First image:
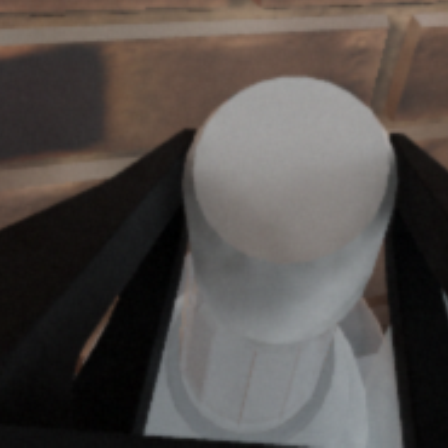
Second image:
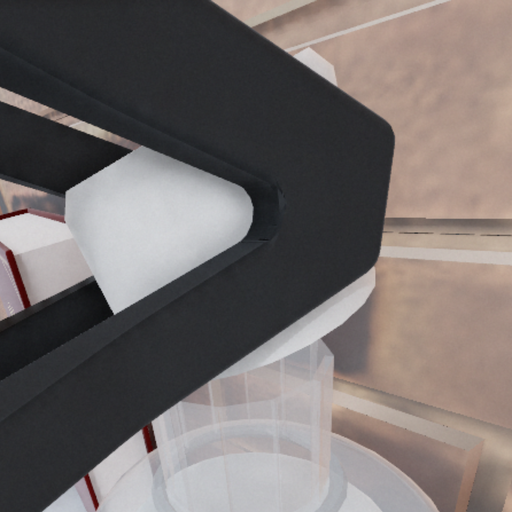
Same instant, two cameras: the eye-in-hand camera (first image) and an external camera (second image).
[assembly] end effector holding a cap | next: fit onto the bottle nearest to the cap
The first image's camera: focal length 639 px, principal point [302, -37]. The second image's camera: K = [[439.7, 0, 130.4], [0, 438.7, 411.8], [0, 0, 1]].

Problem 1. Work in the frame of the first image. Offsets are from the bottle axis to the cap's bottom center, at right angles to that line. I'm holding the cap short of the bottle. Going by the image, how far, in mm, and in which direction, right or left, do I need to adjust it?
2 mm, left
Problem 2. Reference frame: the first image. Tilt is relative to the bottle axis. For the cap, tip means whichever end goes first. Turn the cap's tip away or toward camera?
toward
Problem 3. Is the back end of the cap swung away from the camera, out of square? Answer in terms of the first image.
No
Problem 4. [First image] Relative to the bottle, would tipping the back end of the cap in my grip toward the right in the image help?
Yes
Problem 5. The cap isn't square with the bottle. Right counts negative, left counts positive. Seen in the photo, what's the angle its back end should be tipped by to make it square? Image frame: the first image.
-4°
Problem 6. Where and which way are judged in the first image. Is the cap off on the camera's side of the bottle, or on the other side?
the other side
